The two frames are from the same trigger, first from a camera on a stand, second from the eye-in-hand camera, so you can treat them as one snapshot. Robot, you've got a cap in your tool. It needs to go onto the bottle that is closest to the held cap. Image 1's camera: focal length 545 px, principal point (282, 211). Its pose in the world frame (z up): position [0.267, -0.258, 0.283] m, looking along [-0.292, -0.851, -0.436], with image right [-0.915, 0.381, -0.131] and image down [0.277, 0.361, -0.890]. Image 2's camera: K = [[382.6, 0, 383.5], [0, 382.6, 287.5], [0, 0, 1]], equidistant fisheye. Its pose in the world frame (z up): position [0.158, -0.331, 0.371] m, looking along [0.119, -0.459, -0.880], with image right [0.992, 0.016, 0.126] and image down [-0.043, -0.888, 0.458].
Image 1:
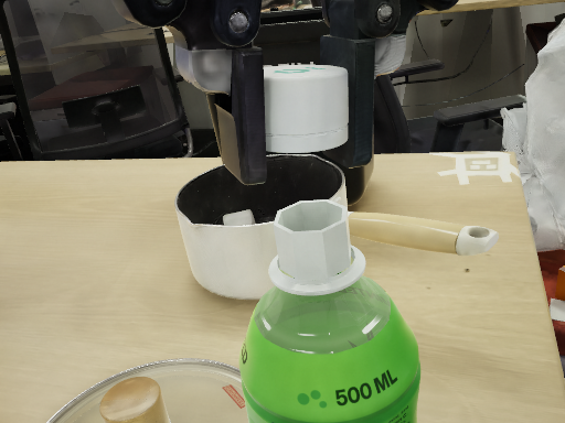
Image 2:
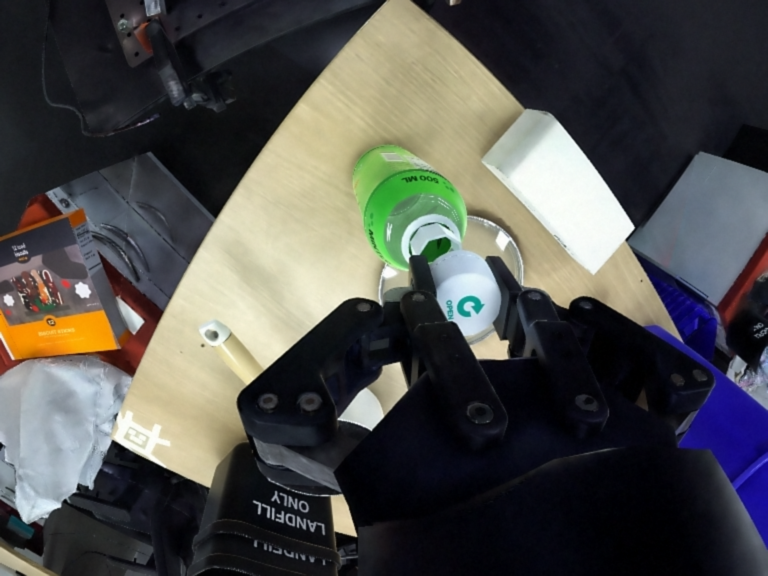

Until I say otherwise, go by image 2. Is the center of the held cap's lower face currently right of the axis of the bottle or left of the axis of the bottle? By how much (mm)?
0.9 mm right

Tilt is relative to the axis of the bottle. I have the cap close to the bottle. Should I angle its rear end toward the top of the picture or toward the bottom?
Top

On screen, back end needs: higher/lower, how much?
Higher, 3°

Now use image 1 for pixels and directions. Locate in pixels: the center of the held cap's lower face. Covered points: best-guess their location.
(297, 140)

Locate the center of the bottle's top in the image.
(310, 215)

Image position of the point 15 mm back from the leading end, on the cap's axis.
(296, 90)

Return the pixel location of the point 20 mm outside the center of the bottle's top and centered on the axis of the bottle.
(303, 157)

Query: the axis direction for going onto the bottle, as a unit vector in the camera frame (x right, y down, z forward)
[0.13, 0.89, 0.44]

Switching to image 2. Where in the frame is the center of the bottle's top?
(440, 257)

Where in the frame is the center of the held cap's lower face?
(457, 281)

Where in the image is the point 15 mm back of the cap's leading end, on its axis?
(463, 299)

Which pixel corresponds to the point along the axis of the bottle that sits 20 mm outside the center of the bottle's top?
(452, 275)

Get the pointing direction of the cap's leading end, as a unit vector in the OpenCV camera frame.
[0.00, -0.50, 0.86]

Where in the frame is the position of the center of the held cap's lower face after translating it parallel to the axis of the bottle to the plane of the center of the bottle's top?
(442, 258)

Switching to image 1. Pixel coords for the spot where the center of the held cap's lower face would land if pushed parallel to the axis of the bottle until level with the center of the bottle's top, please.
(307, 215)
